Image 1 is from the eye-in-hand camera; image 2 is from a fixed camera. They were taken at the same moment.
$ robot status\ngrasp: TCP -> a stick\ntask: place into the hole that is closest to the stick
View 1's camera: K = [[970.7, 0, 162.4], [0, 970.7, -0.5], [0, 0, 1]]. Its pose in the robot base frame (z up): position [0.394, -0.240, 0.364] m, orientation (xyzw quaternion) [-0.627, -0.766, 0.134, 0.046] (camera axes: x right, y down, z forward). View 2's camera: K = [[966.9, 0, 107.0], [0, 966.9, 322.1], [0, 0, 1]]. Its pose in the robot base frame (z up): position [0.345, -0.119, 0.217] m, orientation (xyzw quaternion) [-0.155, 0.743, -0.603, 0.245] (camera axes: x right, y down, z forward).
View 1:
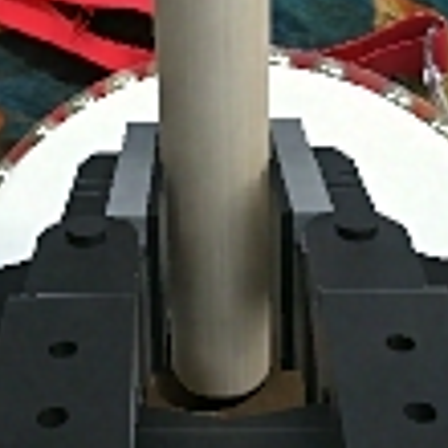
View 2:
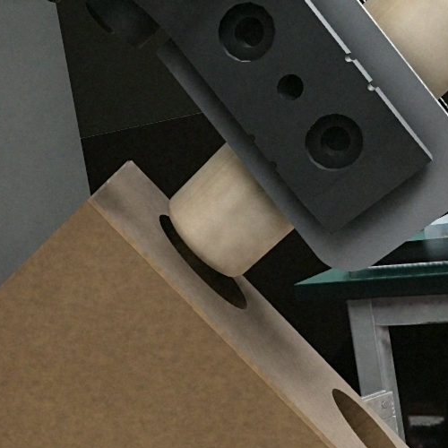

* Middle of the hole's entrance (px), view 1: (210, 370)
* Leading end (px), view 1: (221, 368)
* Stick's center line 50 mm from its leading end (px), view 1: (213, 70)
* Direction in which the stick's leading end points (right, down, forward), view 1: [0.04, 0.95, 0.32]
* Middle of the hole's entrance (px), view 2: (203, 261)
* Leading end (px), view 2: (200, 242)
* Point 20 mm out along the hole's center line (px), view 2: (307, 166)
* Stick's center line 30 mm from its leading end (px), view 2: (360, 90)
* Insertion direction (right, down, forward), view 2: [-0.70, 0.65, 0.31]
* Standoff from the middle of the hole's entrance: 2.0 mm
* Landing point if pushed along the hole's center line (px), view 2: (190, 251)
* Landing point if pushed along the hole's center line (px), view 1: (222, 379)
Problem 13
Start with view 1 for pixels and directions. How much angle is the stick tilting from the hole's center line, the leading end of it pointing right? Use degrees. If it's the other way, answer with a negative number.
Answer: -6
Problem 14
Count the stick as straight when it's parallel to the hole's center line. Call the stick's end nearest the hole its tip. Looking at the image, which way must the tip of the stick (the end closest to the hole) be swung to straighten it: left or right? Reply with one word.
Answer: right
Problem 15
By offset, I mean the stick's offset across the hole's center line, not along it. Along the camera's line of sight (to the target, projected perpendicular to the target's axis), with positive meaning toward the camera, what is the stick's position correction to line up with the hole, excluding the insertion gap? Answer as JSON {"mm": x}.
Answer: {"mm": -2.5}
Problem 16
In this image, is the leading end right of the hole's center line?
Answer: Yes
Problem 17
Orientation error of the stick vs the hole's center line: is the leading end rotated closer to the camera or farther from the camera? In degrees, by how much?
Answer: Farther, 1°
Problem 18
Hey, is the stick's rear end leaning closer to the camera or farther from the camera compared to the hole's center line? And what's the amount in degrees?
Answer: Closer, 1°
